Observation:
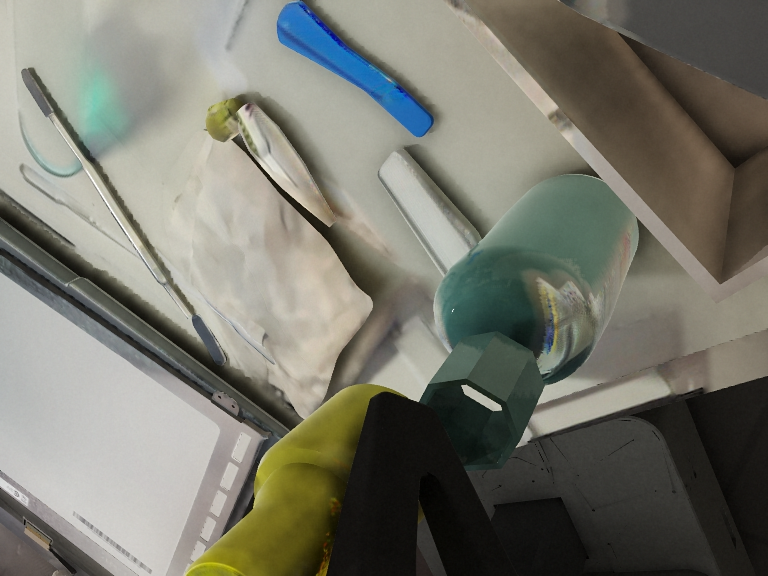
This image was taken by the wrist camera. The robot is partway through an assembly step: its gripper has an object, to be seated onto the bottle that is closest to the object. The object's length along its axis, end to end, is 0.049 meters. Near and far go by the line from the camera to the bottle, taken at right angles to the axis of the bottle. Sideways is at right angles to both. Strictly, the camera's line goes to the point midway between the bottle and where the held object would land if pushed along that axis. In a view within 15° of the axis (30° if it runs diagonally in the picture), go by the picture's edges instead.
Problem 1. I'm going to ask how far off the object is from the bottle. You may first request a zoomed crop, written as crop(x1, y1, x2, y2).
crop(270, 220, 620, 570)
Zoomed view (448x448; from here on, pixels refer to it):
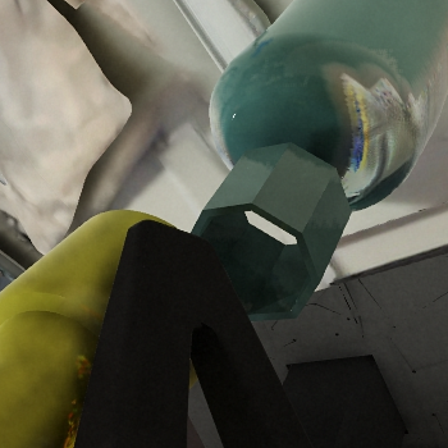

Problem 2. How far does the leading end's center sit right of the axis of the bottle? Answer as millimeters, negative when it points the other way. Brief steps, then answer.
Leading end at (148, 290), bottle at (249, 264)
Gap along the axis ≈ 12.9 mm
Pushed straight on, it lands at (179, 246)
Its miss has a component of 68.8 px left
Scale that way ≈ 6.04 px/mm
Offset = 68.8 / 6.04 = 11.4 mm
So: -11.4

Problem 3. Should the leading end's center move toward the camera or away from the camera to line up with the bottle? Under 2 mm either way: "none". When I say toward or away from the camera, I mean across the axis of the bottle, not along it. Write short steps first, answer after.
Leading end at (148, 290), bottle at (249, 264)
Gap along the axis ≈ 12.9 mm
Pushed straight on, it lands at (179, 246)
Its miss has a component of 24.6 px away from the camera
Scale that way ≈ 4.56 px/mm
Offset = 24.6 / 4.56 = 5.4 mm
So: toward

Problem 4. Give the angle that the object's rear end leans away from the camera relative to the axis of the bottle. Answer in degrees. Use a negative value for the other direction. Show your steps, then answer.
Leading end at (148, 290)
30 mm back along its center line: (38, 400)
If it were straight, that would be at (52, 422)
The difference has a component of 8.1 px toward the camera
At about 4.8 px/mm, that's 8.1 / 4.8 = 1.7 mm
Its rear end leans asin(1.7 / 30) = 3° that way, so its leading end points away from the camera
So: -3

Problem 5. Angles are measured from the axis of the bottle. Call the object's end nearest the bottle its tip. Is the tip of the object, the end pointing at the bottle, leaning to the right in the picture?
Yes

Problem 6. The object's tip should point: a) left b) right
a
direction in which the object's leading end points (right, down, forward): [0.48, -0.29, 0.83]
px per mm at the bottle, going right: 6.2
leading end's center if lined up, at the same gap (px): (222, 311)
